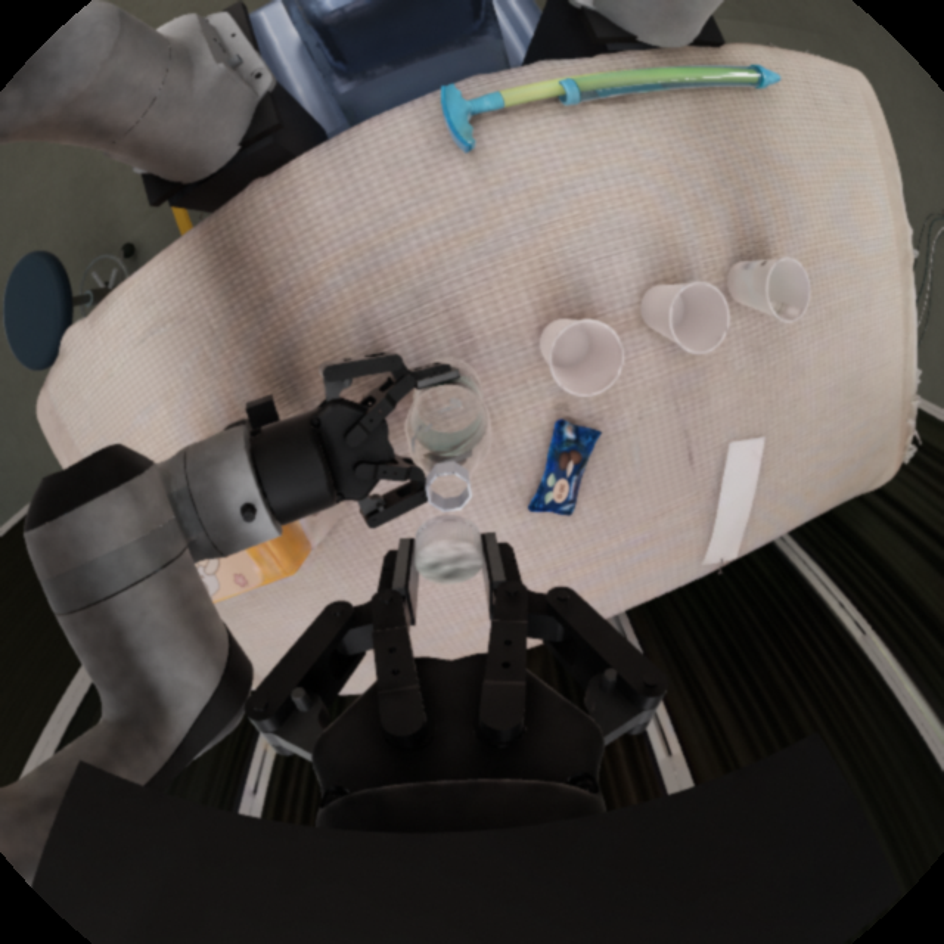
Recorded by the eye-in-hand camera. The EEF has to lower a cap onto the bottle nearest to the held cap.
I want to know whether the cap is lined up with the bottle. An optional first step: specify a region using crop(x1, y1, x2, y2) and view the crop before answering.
crop(370, 420, 550, 600)
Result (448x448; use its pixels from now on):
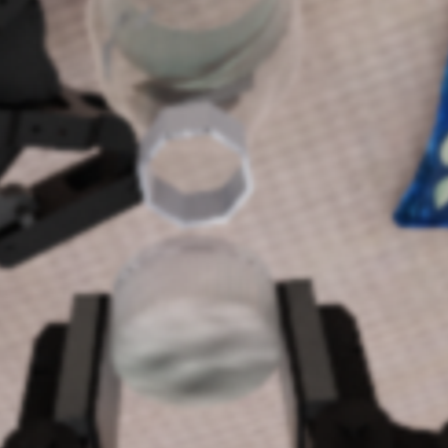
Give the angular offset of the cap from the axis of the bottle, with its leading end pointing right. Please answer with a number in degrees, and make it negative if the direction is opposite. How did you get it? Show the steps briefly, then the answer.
Leading end at (193, 292)
10 mm back along its center line: (195, 332)
If it were straight, that would be at (194, 324)
The difference has a component of 1.6 px right
At about 5.39 px/mm, that's 1.6 / 5.39 = 0.3 mm
Its rear end leans asin(0.3 / 10) = 2° that way, so its leading end points left
So: -2
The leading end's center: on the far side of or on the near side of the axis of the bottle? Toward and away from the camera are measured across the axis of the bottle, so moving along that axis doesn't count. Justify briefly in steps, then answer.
Leading end at (193, 292), bottle at (195, 179)
Gap along the axis ≈ 36.7 mm
Pushed straight on, it lands at (194, 195)
Its miss has a component of 16.4 px to the far side
Scale that way ≈ 3.89 px/mm
Offset = 16.4 / 3.89 = 4.2 mm
So: far side
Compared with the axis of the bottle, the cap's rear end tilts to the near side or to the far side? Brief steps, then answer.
Leading end at (193, 292)
10 mm back along its center line: (195, 332)
If it were straight, that would be at (194, 324)
The difference has a component of 8.8 px to the far side
At about 4.23 px/mm, that's 8.8 / 4.23 = 2.1 mm
Its rear end leans asin(2.1 / 10) = 12° that way, so its leading end points to the near side
So: far side
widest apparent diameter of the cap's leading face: 162 px
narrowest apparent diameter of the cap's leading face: 108 px
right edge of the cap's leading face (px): (274, 290)
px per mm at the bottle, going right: 4.5
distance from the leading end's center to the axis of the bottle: 4.2 mm
